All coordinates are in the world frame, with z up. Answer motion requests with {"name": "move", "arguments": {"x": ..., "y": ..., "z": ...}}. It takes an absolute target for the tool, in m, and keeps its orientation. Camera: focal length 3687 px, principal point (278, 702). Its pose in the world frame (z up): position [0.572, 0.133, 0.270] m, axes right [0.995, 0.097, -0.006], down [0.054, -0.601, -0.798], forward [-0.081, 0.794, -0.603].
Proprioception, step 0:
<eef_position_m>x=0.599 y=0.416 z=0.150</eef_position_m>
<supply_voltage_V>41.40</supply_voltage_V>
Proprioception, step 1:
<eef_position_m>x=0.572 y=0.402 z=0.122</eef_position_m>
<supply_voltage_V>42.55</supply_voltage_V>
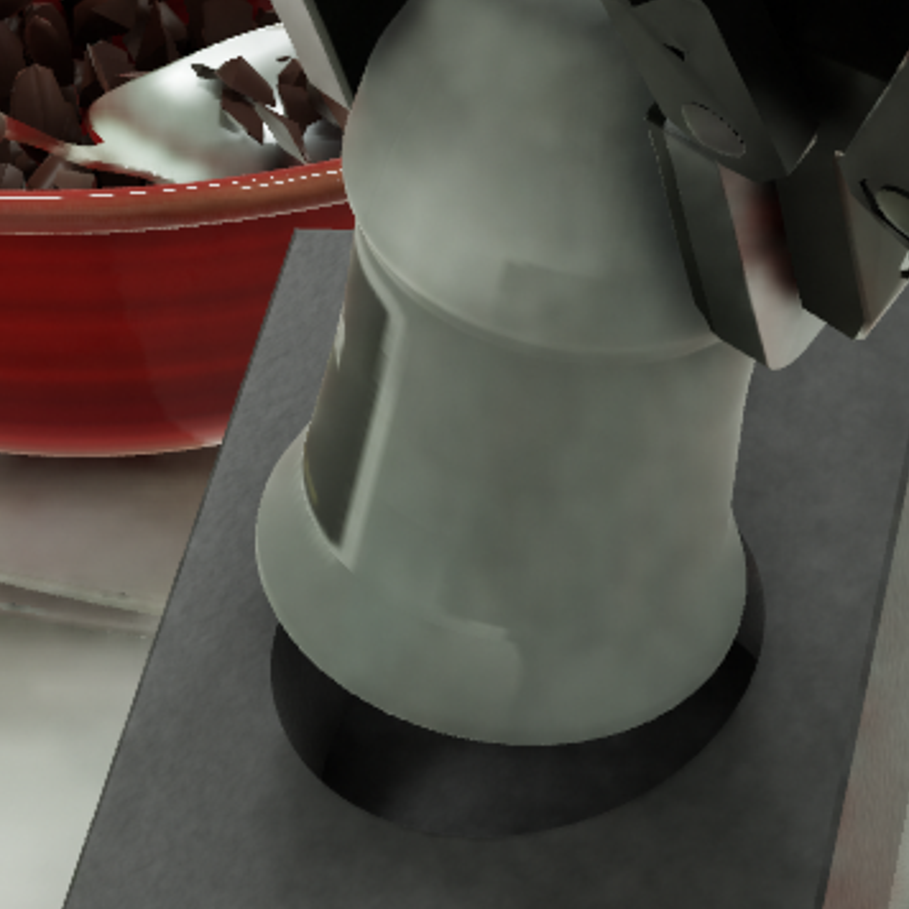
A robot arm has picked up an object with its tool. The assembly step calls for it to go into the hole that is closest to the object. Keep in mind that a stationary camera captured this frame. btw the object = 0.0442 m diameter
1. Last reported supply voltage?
42.55 V

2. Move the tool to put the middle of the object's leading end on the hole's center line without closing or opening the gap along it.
{"name": "move", "arguments": {"x": 0.572, "y": 0.400, "z": 0.122}}

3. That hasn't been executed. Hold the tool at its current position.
{"name": "move", "arguments": {"x": 0.572, "y": 0.402, "z": 0.122}}
